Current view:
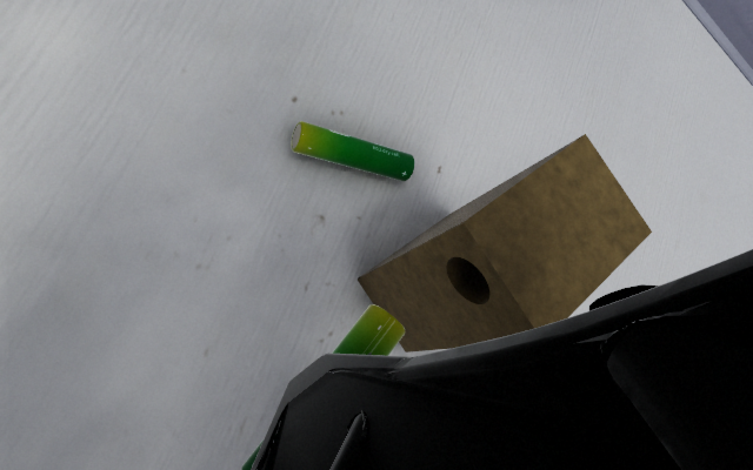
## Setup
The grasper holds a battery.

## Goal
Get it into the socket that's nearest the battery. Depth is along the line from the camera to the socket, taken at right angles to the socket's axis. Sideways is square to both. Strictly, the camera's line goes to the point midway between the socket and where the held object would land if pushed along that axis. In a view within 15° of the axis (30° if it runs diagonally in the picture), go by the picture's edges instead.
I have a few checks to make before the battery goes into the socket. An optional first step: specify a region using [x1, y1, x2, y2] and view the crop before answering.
[330, 170, 560, 400]
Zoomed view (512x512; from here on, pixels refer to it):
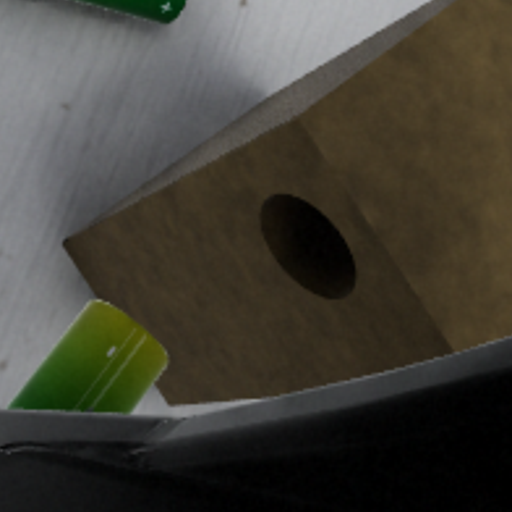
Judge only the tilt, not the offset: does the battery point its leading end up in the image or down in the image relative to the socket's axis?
up
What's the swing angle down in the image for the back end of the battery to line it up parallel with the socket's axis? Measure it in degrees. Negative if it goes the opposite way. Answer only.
-14
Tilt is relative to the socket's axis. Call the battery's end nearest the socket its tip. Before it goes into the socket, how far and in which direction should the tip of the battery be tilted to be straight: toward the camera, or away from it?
12° away from the camera
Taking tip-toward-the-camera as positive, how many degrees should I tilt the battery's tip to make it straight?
-12 degrees
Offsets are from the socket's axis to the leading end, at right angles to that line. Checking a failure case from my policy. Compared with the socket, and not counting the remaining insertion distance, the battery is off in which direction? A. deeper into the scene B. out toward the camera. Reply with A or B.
A
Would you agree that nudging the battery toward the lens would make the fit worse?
No
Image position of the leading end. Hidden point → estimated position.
(132, 327)
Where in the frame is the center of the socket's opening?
(306, 247)
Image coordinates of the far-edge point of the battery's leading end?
(124, 332)
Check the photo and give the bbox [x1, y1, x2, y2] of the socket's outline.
[260, 193, 356, 299]
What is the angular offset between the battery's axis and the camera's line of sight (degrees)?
79°
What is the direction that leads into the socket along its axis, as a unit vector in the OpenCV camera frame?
[0.74, -0.49, 0.45]
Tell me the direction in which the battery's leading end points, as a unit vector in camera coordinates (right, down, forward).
[0.61, -0.73, 0.30]
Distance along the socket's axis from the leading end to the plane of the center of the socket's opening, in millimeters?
20 mm
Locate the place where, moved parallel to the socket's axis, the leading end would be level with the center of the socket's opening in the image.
(262, 226)
